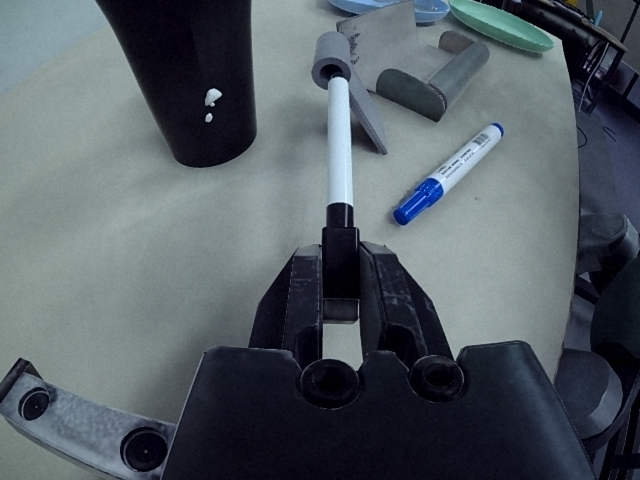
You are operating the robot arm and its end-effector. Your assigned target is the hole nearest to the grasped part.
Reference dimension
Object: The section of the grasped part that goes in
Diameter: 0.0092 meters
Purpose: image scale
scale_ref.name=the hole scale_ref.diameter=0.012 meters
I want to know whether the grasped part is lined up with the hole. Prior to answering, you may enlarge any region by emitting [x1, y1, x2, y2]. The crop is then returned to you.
[290, 40, 390, 140]
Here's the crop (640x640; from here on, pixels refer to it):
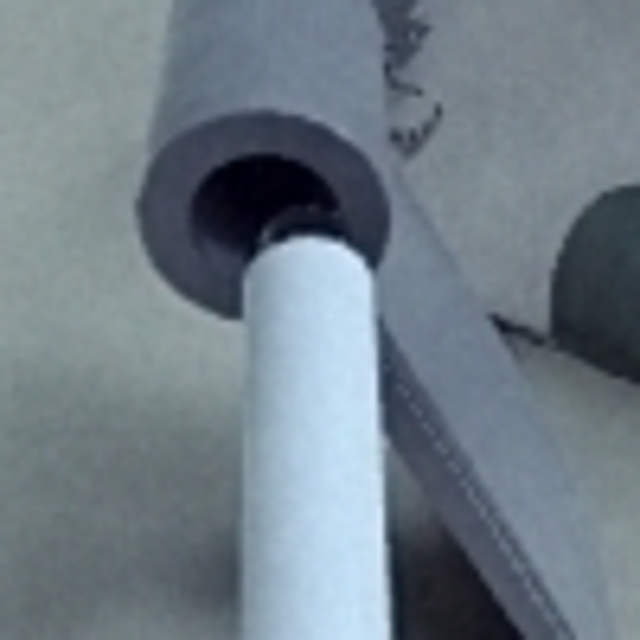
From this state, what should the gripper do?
Swing the grasped part's back end 11° nearer to the camera, pivoting on its leading end. Move the grasped part 3.4 mm to the left and 2.2 mm further from the camera. Then slide it straight in.
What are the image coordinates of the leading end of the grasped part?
[307, 241]
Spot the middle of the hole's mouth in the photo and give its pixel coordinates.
[264, 221]
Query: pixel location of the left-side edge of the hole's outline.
[187, 219]
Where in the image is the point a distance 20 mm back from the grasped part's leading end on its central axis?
[311, 418]
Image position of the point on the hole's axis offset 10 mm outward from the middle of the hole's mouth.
[261, 280]
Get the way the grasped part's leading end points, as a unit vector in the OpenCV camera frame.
[0.02, -0.93, 0.37]
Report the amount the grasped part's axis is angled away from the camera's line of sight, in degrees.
38°
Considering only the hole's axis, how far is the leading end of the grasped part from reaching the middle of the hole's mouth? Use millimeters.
7.5 mm
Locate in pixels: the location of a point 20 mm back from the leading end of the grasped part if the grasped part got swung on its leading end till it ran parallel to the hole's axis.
[306, 375]
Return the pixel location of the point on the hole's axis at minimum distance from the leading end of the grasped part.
[262, 264]
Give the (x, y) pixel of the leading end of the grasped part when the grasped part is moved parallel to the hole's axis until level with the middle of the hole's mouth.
[308, 198]
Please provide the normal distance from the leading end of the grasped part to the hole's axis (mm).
4.0 mm
